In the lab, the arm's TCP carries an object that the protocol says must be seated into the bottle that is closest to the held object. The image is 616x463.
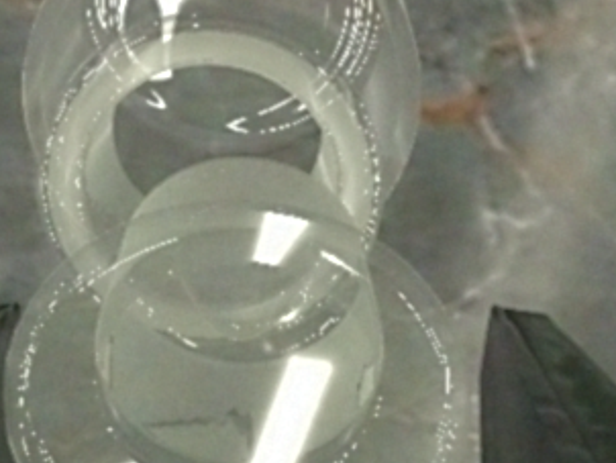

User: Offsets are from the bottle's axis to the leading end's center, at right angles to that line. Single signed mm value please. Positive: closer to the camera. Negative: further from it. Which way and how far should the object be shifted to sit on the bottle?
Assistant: 3.1
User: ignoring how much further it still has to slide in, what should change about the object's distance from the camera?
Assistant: make it closer
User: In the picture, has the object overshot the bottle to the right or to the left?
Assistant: It has overshot to the right.
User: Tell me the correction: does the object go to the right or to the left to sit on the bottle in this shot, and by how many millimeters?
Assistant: To the left, 3.6 millimeters
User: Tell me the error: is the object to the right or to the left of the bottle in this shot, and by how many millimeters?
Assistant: To the right, 3.6 millimeters
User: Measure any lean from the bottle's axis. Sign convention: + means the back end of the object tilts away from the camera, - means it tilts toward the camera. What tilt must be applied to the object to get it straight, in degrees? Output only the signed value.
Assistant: -10
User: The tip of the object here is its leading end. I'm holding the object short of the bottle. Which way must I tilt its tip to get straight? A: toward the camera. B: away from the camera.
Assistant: B
